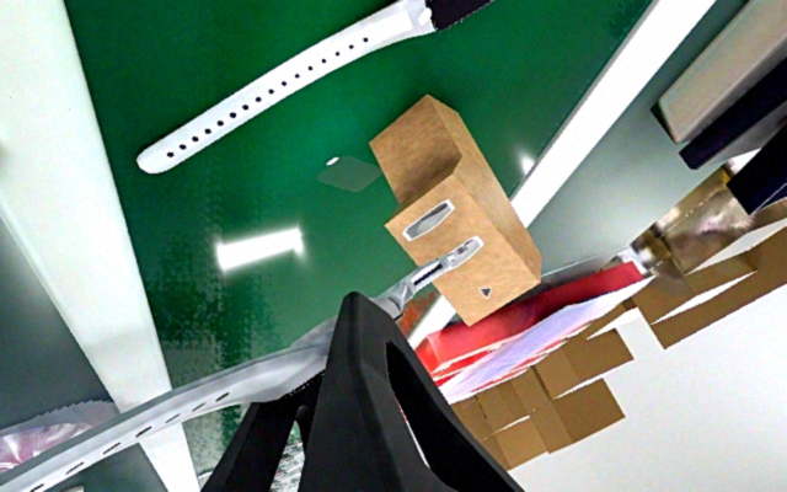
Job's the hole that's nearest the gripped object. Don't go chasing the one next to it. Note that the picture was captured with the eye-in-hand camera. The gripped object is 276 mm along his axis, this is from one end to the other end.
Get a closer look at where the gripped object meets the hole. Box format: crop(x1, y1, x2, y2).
crop(330, 190, 540, 400)
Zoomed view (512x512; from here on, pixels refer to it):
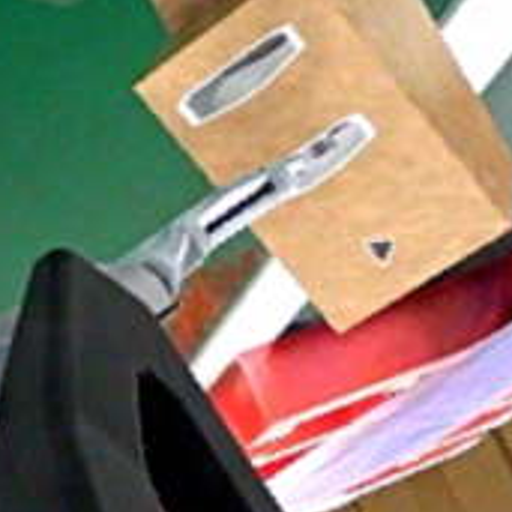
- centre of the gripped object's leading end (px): (291, 172)
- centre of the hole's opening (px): (311, 164)
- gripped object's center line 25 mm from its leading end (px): (255, 194)
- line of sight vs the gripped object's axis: 16°
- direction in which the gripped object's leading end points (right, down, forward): [0.32, -0.12, 0.94]
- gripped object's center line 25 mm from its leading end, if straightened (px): (267, 231)
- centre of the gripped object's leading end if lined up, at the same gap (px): (304, 185)
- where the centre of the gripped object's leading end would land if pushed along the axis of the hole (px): (299, 152)

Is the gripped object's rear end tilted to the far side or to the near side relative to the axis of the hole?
near side

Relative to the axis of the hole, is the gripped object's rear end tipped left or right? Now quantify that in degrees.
9° left
